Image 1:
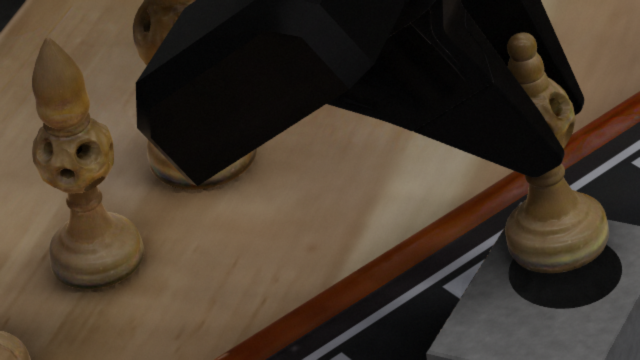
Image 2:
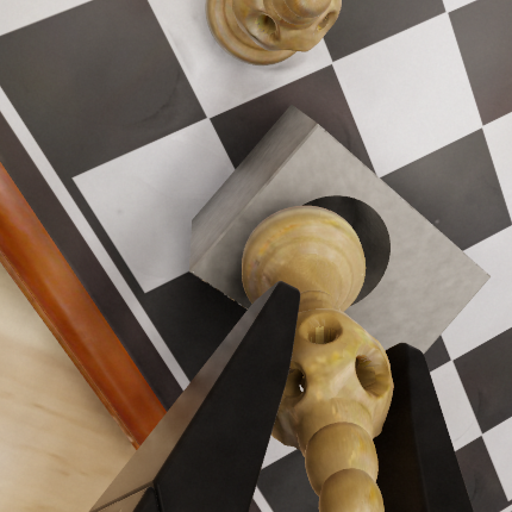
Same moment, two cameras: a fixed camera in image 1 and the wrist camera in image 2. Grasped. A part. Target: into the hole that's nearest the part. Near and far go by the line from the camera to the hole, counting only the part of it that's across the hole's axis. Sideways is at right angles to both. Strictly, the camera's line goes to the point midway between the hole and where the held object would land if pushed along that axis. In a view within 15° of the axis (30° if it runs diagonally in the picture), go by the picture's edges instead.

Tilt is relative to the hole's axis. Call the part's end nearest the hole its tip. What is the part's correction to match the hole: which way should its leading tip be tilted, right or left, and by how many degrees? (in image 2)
Left, 8 degrees
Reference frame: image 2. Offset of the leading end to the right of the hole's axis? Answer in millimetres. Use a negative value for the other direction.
-6.4
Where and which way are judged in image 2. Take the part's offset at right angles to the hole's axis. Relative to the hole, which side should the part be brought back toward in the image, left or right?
Right
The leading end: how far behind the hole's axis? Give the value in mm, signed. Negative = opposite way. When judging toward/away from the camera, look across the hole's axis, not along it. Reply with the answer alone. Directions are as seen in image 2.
-4.8
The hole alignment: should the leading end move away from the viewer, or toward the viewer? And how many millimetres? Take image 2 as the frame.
4.8 mm away
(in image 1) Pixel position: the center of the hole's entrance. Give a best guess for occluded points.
(565, 271)
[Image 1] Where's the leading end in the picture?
(559, 245)
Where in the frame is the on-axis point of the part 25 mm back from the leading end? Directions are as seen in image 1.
(544, 170)
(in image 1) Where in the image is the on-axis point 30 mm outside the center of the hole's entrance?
(558, 185)
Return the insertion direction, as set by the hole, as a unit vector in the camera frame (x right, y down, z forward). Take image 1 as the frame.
[0.12, 0.78, 0.61]
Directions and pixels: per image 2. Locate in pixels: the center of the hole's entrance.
(331, 255)
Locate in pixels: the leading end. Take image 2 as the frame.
(302, 256)
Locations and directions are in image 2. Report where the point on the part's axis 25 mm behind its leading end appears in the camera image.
(311, 318)
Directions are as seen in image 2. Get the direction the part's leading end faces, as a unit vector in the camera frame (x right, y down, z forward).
[-0.15, -0.31, 0.94]
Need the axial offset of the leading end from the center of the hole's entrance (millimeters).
2.6
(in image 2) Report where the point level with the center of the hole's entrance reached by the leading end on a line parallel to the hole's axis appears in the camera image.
(300, 252)
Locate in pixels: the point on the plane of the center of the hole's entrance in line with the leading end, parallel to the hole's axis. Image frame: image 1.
(560, 252)
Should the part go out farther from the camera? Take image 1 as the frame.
No
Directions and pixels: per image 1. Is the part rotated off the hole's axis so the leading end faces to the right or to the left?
right
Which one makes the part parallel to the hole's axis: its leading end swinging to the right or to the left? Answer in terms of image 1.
left
